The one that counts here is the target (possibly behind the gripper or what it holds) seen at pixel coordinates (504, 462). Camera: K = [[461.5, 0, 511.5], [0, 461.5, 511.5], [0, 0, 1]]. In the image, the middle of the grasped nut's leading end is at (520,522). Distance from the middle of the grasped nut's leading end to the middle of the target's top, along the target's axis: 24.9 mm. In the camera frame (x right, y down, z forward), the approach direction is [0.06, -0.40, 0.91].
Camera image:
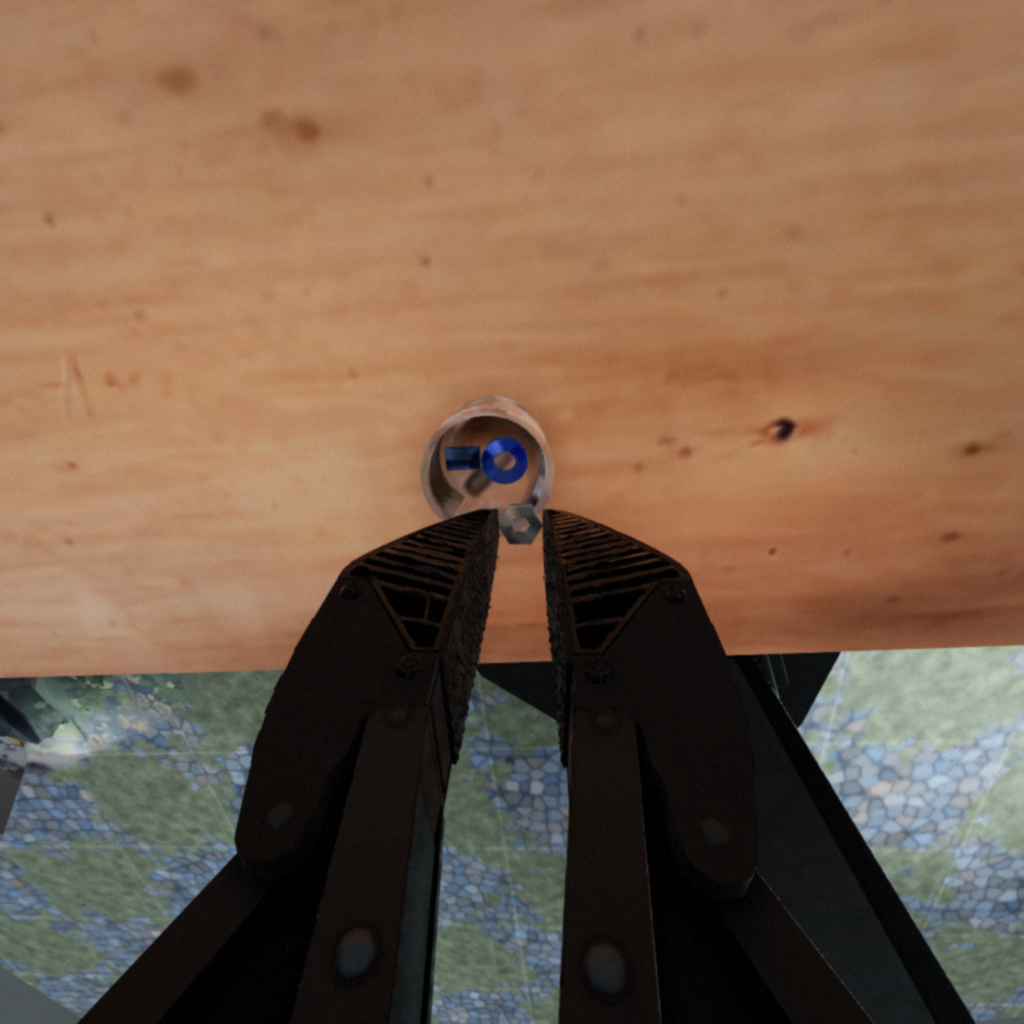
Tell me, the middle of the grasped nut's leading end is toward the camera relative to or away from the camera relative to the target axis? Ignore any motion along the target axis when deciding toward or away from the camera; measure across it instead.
Away
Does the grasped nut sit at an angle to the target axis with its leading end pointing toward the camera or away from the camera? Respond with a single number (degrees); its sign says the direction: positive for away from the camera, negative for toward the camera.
12
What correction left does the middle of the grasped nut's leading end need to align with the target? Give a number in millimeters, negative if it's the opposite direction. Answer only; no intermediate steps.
8.4
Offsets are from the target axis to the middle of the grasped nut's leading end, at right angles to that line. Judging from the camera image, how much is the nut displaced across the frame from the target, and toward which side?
8.4 mm toward the right
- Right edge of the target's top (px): (527,466)
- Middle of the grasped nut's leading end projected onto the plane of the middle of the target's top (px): (523,492)
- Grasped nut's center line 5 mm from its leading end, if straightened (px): (520,529)
